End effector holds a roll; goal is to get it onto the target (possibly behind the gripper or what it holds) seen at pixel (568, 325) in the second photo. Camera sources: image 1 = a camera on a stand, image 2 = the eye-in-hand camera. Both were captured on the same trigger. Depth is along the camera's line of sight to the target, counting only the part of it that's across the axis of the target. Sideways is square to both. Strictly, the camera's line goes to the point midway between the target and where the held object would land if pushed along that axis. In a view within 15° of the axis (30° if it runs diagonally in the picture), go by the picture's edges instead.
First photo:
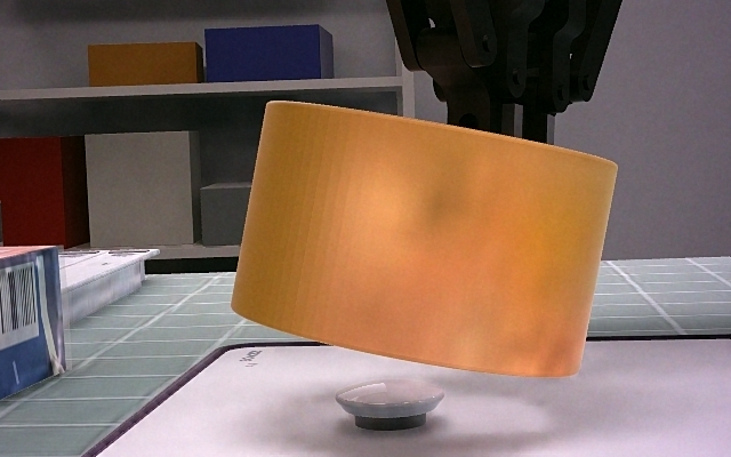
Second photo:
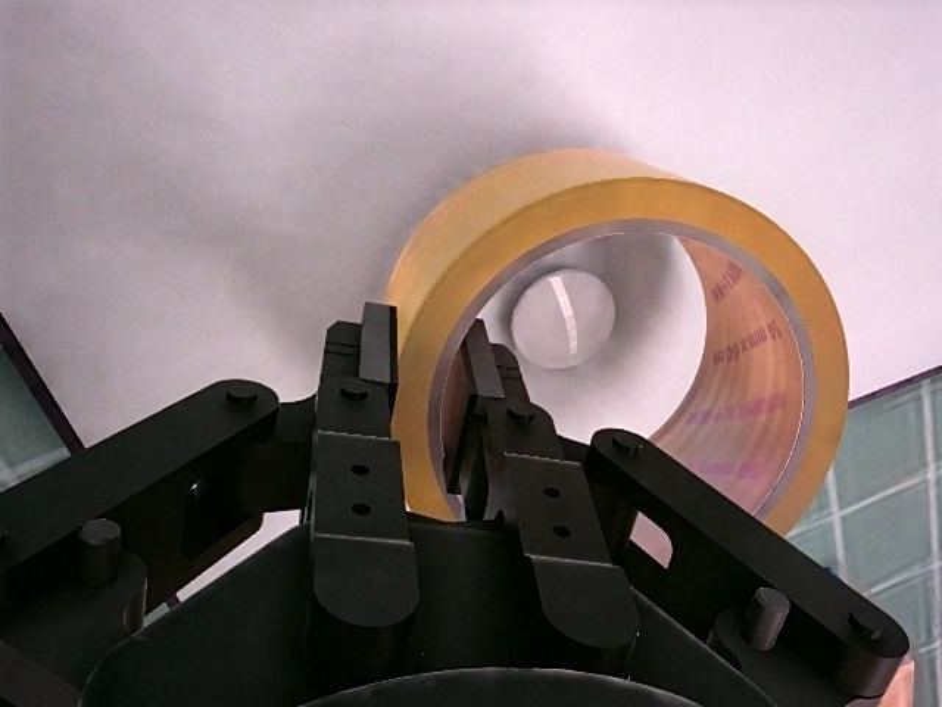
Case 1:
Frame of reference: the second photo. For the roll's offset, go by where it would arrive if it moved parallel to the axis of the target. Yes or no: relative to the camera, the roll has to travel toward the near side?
No
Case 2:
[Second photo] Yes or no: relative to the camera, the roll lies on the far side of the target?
No
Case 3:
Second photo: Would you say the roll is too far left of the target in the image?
Yes
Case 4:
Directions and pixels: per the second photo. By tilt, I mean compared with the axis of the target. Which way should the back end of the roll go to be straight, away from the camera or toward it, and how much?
Away from the camera, 13 degrees.
